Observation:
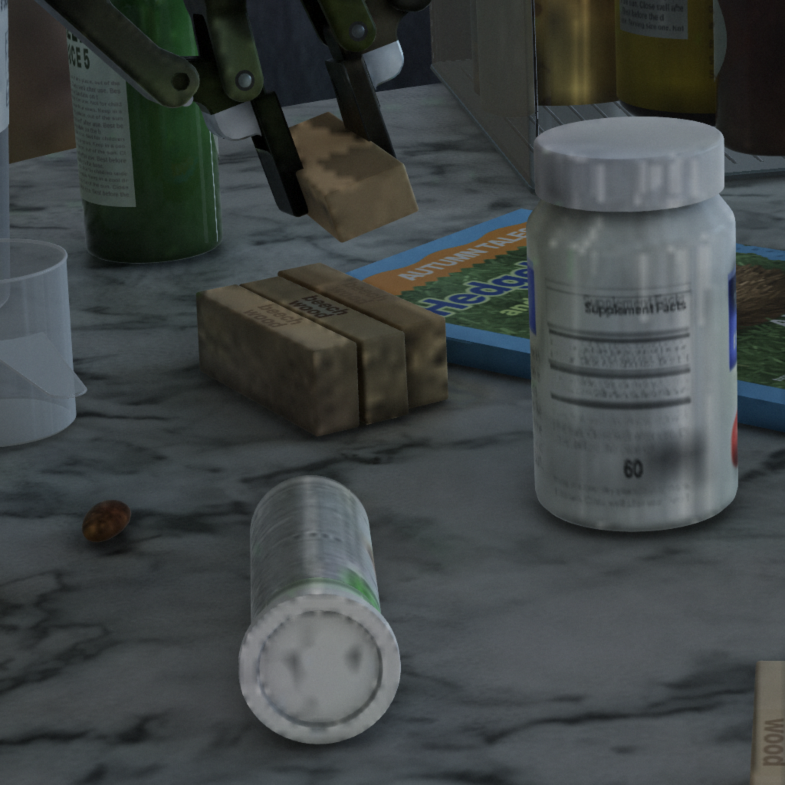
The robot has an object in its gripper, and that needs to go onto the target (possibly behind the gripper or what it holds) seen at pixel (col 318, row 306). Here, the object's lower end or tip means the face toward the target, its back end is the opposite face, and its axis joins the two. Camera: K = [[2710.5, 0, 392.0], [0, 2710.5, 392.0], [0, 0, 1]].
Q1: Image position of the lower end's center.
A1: x=343, y=198
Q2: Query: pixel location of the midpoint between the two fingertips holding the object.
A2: x=340, y=192
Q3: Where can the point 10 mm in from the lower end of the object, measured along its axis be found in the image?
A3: x=333, y=168
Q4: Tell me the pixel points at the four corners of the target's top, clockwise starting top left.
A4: x=236, y=284, x=279, y=274, x=406, y=330, x=360, y=341
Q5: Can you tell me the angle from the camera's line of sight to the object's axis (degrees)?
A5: 72
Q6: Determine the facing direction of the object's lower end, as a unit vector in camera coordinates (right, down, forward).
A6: [0.29, 0.88, 0.38]
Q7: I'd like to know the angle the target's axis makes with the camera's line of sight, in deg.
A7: 73
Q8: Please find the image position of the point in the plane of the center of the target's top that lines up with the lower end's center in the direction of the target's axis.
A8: x=347, y=282
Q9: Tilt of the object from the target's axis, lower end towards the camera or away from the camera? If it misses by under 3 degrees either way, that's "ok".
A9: away
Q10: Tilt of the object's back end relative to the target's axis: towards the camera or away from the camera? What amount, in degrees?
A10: 4 degrees towards
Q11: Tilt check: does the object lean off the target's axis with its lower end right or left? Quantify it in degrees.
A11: 14 degrees right
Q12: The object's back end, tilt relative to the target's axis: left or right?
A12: left
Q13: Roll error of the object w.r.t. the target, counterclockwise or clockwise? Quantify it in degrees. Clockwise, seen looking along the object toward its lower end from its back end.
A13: 13 degrees clockwise
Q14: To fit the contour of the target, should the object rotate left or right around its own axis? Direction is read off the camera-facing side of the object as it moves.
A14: right
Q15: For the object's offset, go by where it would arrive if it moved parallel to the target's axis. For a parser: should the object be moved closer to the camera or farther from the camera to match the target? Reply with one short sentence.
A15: It should be moved closer to the camera.
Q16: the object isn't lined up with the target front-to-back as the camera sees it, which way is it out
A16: back, away from the camera
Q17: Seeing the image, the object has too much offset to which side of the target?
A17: The right
